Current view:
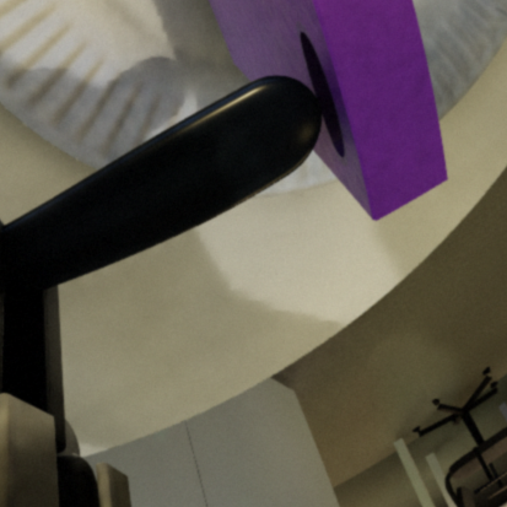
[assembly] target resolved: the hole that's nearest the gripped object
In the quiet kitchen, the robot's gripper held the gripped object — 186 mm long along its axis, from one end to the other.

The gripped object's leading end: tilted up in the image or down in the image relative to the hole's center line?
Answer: Up
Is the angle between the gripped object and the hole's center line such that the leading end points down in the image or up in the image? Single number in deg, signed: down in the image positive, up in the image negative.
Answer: -5
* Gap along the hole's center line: 0.9 mm
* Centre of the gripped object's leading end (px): (317, 101)
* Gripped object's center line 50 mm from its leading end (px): (64, 241)
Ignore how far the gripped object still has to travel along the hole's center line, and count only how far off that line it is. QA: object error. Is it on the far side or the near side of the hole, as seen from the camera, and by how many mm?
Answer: Far side, 1.9 mm
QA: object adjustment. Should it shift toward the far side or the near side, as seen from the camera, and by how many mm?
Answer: Near side, 1.9 mm
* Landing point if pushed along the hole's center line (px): (321, 98)
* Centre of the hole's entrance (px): (324, 97)
